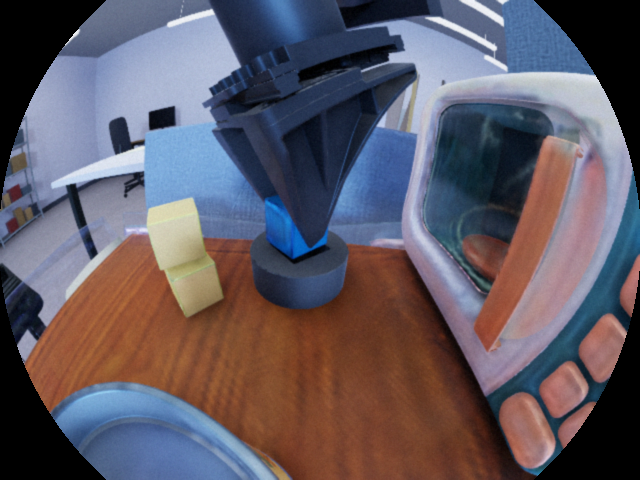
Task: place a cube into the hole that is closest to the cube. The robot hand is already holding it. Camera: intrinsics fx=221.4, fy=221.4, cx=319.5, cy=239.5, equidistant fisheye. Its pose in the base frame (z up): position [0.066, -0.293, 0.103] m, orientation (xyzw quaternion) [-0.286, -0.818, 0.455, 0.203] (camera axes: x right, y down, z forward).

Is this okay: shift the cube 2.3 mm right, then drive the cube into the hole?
Not yet. Turn the cube 4 degrees clockwise, as seen from its rear end. Then make that move, and slide it straight in.

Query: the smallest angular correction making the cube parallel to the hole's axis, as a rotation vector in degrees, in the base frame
[0, 0, 0]

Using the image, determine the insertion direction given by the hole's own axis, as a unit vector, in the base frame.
[0.00, 0.00, -1.00]

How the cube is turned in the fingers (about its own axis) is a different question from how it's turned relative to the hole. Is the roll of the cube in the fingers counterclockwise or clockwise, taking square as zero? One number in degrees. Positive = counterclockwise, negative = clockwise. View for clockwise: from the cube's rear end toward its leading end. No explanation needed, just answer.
+5

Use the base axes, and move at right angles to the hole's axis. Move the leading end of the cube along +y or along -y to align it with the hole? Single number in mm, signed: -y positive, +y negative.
-1.6

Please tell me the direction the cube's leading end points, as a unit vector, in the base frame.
[0.00, 0.00, -1.00]

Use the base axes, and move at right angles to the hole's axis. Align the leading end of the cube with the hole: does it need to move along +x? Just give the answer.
no

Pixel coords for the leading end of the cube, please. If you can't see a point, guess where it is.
(296,242)

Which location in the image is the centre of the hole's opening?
(299,245)

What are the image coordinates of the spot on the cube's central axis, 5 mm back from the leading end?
(296,235)

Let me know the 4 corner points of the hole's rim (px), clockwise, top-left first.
(268,242), (304,230), (331,248), (293,264)

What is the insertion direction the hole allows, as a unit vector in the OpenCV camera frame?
[-0.07, 0.86, 0.50]

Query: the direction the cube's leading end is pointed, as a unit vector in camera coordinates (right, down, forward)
[-0.07, 0.86, 0.50]

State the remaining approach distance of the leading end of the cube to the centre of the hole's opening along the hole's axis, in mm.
2.6 mm

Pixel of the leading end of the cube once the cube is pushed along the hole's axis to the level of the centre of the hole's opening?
(296,245)

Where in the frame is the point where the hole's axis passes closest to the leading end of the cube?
(299,242)
